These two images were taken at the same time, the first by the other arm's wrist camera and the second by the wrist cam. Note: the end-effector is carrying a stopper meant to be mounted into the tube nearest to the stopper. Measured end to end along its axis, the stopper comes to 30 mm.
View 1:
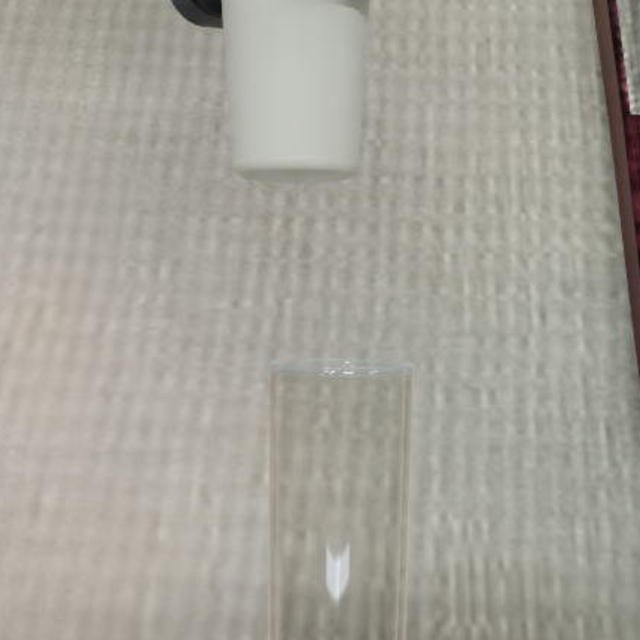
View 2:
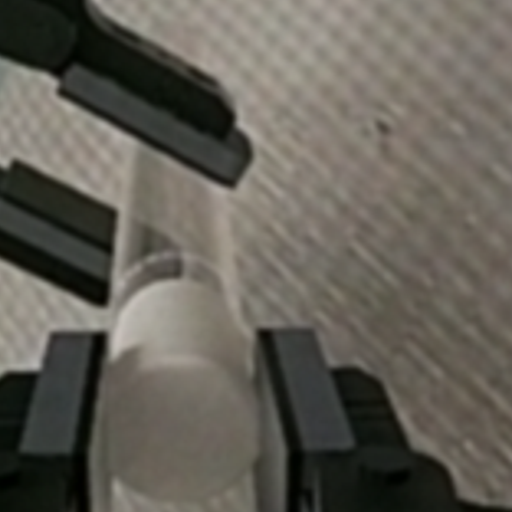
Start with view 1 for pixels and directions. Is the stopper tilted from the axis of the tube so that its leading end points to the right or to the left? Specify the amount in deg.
0°
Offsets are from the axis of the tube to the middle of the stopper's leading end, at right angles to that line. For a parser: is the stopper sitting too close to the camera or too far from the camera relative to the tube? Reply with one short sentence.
It is too close to the camera.
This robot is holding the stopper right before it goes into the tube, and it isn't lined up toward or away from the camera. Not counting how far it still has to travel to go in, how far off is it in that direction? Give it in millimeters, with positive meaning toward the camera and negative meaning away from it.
+3.3 mm
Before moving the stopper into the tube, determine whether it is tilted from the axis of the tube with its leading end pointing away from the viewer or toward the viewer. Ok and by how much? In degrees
0°
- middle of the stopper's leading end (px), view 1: x=295, y=177
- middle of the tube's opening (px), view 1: x=341, y=362
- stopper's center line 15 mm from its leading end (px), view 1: x=295, y=51
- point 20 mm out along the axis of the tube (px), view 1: x=344, y=210
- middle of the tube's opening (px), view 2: x=174, y=314
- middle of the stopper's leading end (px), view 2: x=176, y=332
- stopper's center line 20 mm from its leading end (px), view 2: x=179, y=397
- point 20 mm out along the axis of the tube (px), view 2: x=175, y=370
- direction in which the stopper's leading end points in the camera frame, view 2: [0.01, -0.39, 0.92]
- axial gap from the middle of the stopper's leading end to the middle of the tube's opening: 23.8 mm
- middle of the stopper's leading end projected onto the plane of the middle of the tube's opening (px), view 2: x=176, y=270
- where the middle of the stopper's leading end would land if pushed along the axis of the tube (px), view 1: x=294, y=363
